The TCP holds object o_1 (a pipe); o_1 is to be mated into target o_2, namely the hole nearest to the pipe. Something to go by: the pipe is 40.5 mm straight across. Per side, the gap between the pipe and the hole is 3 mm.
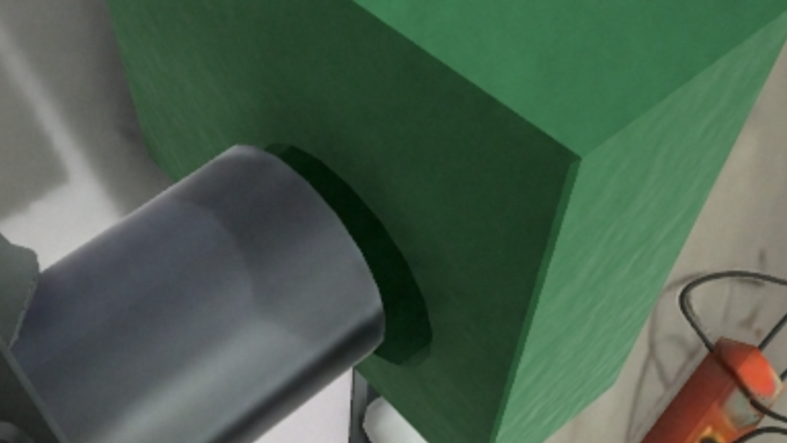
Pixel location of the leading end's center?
(297, 250)

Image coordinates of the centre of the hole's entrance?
(336, 257)

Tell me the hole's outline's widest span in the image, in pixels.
266

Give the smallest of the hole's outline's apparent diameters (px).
97

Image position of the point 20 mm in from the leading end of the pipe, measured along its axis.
(202, 318)

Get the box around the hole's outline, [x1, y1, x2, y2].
[255, 143, 432, 366]

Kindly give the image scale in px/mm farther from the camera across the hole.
2.1

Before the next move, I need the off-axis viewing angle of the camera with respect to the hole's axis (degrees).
69

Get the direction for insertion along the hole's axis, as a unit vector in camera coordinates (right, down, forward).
[0.81, -0.54, 0.22]

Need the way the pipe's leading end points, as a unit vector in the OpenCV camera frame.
[0.80, -0.54, 0.26]

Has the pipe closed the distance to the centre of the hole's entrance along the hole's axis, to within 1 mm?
no

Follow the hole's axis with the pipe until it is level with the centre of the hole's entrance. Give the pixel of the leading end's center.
(337, 223)

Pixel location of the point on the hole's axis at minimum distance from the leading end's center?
(299, 283)

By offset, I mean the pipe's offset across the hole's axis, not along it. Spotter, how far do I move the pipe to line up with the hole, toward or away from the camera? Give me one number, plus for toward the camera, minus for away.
-9.0 mm

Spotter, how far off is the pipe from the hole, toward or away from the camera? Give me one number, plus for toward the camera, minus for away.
+9.0 mm

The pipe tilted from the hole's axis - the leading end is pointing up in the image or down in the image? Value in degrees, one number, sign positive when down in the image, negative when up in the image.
-1

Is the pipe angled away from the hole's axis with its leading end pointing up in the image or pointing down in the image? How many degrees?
1° up

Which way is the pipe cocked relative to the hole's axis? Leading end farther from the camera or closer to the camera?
farther
